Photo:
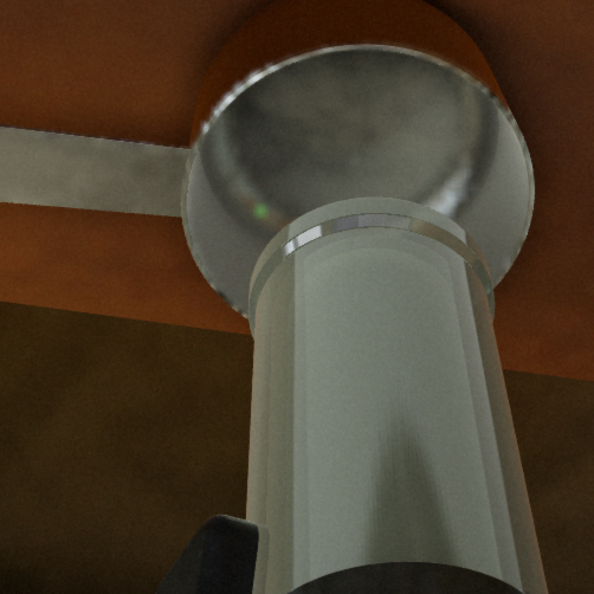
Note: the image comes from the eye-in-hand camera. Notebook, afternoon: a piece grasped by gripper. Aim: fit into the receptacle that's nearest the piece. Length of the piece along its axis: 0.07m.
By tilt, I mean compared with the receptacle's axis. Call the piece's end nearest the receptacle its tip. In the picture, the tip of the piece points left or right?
right
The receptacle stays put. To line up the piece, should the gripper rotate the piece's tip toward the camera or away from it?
Rotate the tip 4° away from the camera.
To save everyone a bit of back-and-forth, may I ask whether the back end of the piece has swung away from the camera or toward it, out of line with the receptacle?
Away
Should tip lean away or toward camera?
away
